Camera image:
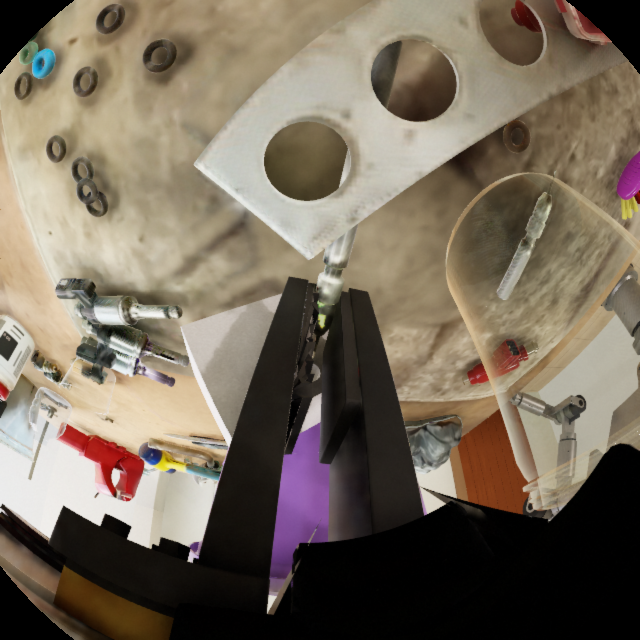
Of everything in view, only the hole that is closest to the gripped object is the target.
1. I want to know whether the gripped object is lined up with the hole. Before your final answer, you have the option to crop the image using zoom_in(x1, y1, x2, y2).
zoom_in(250, 270, 380, 400)
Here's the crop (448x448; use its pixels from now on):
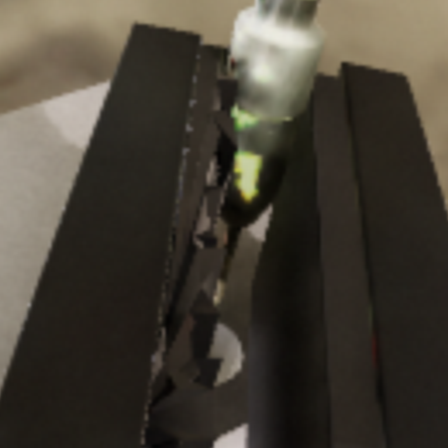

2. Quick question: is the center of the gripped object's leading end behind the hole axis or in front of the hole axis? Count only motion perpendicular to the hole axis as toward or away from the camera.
Behind

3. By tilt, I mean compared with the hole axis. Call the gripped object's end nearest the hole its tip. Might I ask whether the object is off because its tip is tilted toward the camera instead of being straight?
Yes

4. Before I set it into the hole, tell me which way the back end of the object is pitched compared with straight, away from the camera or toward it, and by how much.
Away from the camera by 12°

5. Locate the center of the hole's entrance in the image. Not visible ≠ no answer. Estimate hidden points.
[204, 351]

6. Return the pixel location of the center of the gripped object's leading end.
[215, 304]

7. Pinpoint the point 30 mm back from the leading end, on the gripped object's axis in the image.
[276, 54]

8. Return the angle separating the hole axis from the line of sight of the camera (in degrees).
34°

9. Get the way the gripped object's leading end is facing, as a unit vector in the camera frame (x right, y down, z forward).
[-0.19, 0.82, 0.54]

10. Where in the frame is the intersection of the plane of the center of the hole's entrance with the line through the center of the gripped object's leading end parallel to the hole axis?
[212, 316]

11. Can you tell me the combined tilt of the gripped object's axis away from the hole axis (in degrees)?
12°
